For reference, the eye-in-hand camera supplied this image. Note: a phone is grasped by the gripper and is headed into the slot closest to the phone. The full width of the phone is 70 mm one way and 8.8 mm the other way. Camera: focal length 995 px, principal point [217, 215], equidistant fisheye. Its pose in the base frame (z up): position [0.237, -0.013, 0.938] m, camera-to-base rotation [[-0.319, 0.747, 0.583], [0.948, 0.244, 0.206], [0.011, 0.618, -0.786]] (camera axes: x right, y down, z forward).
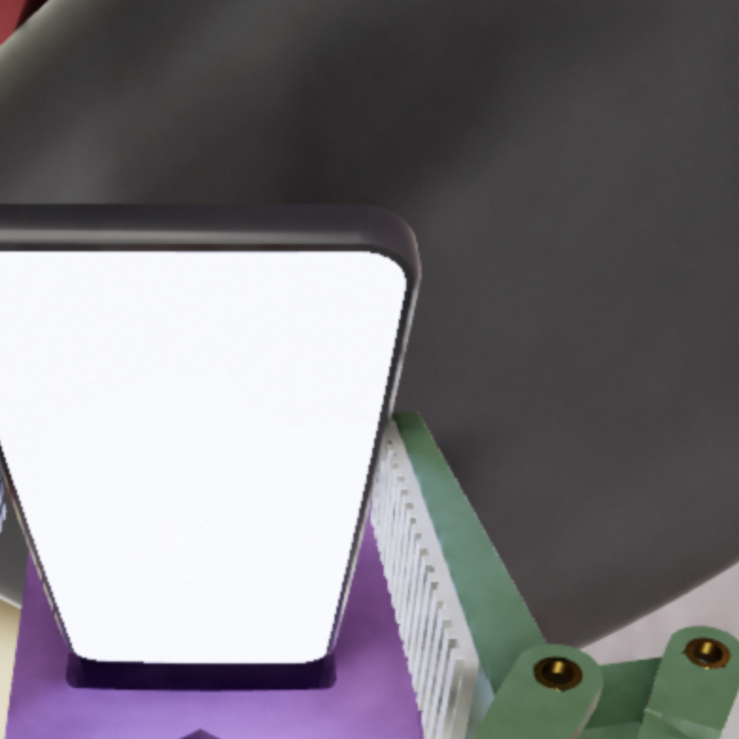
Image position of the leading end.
[200, 651]

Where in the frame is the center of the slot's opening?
[200, 669]

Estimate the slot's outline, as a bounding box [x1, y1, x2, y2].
[64, 645, 337, 688]

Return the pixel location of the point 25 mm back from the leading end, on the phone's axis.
[198, 617]

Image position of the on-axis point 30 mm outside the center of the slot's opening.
[198, 619]

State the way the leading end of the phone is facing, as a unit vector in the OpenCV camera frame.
[0.01, 0.72, 0.70]

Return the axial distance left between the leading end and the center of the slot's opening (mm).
11.4

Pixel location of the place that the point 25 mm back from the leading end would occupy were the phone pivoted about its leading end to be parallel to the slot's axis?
[198, 607]

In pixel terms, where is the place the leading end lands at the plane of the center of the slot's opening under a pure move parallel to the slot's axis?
[201, 669]

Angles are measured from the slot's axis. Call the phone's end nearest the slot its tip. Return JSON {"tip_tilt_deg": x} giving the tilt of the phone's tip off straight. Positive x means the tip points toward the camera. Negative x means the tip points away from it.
{"tip_tilt_deg": -6}

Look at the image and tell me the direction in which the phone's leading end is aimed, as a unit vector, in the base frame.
[0.94, 0.33, -0.10]

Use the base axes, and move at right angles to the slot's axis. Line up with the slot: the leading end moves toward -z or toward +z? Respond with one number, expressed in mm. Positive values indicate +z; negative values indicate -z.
-0.2

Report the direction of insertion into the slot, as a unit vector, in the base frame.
[0.94, 0.33, 0.00]

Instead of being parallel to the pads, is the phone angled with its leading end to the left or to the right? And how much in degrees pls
1° right
